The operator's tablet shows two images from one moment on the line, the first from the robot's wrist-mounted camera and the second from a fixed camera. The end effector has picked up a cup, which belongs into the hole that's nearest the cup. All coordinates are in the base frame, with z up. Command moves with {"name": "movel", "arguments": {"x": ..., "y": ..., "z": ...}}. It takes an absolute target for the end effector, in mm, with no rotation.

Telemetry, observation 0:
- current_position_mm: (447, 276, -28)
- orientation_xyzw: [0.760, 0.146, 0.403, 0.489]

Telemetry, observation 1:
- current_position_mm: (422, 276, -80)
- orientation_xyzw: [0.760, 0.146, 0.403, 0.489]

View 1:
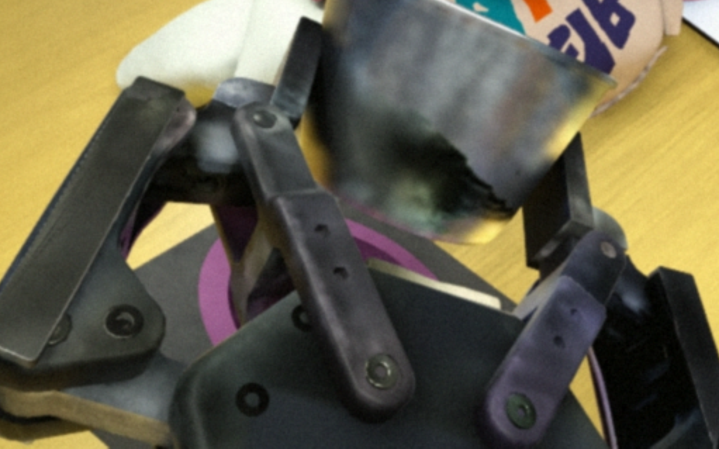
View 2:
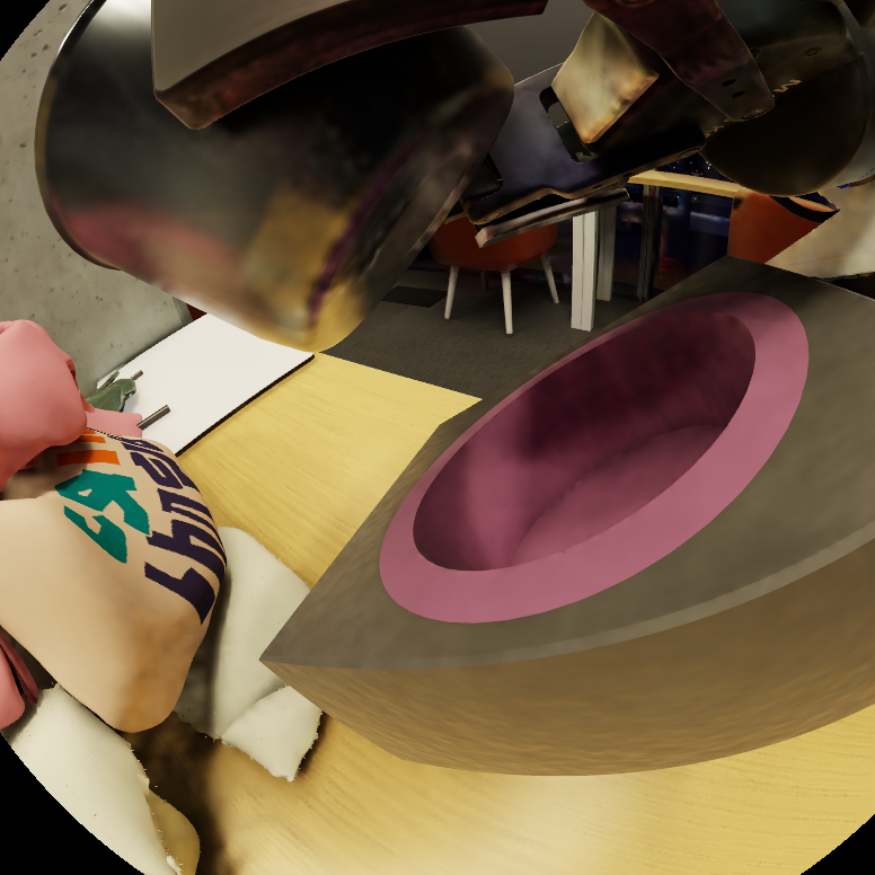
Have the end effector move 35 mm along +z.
{"name": "movel", "arguments": {"x": 422, "y": 276, "z": -45}}
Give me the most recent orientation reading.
[0.760, 0.146, 0.403, 0.489]
